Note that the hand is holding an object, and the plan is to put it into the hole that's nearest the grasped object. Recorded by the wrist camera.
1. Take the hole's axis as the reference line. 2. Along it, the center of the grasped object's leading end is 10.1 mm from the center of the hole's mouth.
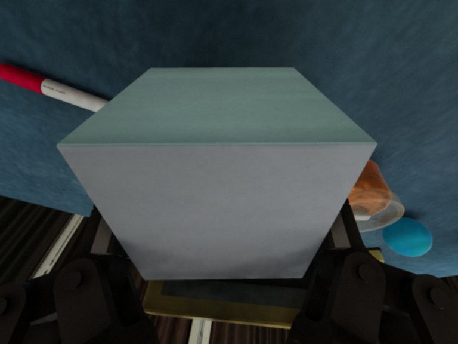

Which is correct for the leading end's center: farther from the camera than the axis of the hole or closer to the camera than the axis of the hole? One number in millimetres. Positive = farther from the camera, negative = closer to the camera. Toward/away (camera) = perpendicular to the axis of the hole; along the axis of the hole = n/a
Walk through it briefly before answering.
Leading end at (224, 215), hole at (254, 217)
Gap along the axis ≈ 10.1 mm
Pushed straight in, it lands at (224, 223)
Its miss has a component of 9.6 px closer to the camera
Scale that way ≈ 1.49 px/mm
Offset = 9.6 / 1.49 = 6.4 mm
So: -6.4
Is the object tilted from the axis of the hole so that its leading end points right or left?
right
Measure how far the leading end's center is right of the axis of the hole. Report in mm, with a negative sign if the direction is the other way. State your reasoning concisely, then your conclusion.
Leading end at (224, 215), hole at (254, 217)
Gap along the axis ≈ 10.1 mm
Pushed straight in, it lands at (224, 223)
Its miss has a component of 29.1 px left
Scale that way ≈ 1.61 px/mm
Offset = 29.1 / 1.61 = 18.1 mm
So: -18.1
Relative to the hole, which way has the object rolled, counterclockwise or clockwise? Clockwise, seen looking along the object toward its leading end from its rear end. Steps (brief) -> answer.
Across its leading end, its midline runs from (163, 216) to (284, 215)
Matched to the hole, that would run from (164, 211) to (285, 219)
So it's rolled about 5° counterclockwise
So: counterclockwise
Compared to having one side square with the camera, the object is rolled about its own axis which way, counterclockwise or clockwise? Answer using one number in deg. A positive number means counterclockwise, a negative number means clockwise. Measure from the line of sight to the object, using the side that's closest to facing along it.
-2
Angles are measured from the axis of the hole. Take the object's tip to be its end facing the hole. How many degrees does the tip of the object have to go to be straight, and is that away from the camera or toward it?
10°, away from the camera
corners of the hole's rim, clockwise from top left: (204, 168), (305, 175), (329, 291), (181, 277)
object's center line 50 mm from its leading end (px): (222, 139)
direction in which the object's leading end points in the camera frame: [0.00, 0.77, 0.64]
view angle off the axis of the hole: 28 degrees
